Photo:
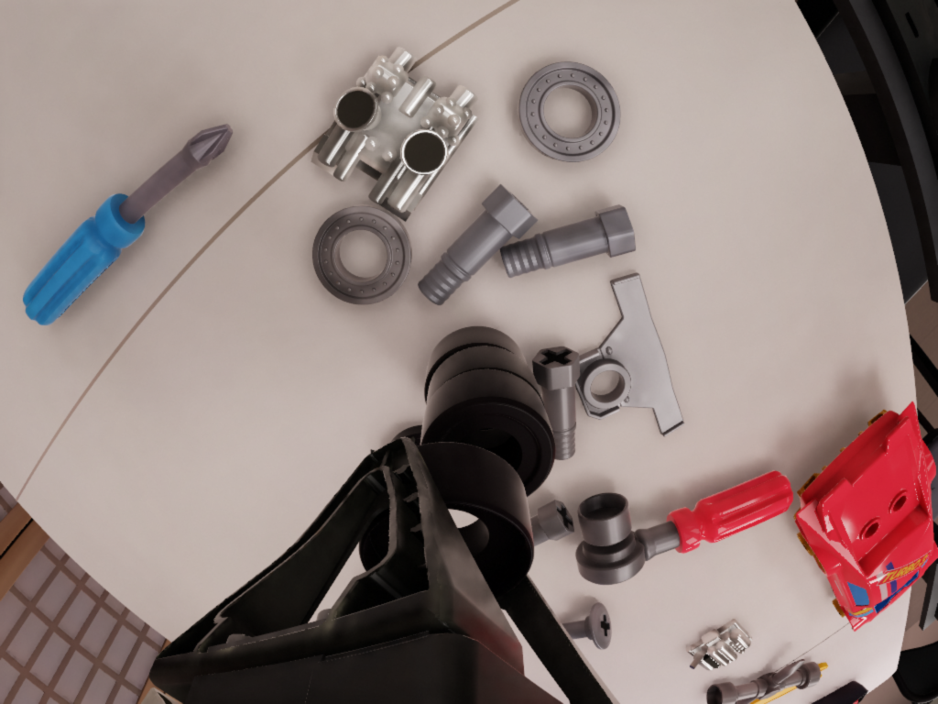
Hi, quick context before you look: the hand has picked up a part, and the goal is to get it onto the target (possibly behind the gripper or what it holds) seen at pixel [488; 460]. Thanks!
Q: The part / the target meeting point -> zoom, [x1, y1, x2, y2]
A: [280, 280, 650, 650]
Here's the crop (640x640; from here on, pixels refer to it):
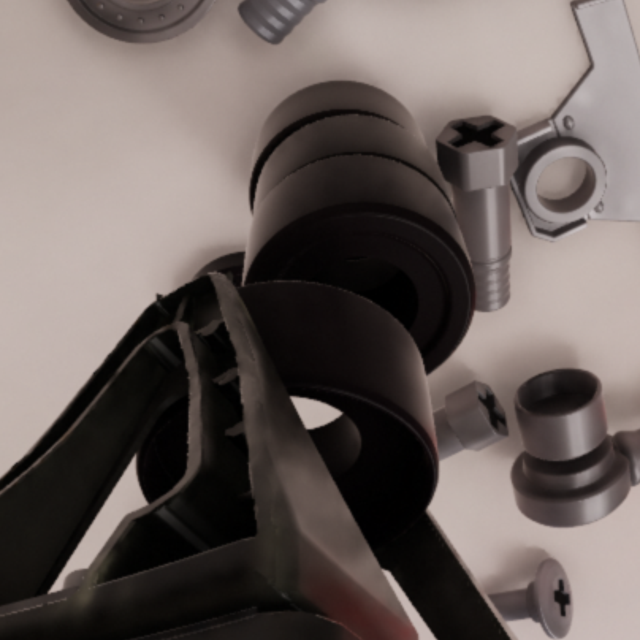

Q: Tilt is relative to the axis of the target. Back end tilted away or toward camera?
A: away

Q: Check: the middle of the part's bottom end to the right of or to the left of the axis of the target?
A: left

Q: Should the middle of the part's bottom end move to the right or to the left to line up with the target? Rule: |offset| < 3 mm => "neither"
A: right

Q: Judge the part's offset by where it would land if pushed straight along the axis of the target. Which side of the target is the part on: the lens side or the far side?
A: the lens side

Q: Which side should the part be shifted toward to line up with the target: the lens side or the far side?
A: the far side
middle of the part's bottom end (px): [289, 379]
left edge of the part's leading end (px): [158, 381]
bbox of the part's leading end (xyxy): [157, 275, 422, 464]
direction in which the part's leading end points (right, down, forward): [-0.02, -0.45, 0.89]
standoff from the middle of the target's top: 20.3 mm
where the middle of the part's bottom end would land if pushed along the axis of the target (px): [290, 311]
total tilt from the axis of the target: 4.8°
